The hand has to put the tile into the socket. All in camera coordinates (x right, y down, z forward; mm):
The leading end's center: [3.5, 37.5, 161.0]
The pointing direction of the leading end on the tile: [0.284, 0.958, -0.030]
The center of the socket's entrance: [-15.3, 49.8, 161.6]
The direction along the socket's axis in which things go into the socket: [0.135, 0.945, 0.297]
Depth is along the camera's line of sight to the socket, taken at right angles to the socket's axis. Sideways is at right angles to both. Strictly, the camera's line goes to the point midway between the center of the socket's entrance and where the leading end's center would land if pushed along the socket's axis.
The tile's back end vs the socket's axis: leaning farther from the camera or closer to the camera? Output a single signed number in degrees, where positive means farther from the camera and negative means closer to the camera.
19.6
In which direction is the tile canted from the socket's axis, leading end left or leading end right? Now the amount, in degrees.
6.7° right
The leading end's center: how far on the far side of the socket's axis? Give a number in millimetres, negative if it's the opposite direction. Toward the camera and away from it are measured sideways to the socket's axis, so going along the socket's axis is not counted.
0.5
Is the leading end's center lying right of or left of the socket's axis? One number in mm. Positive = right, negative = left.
20.5
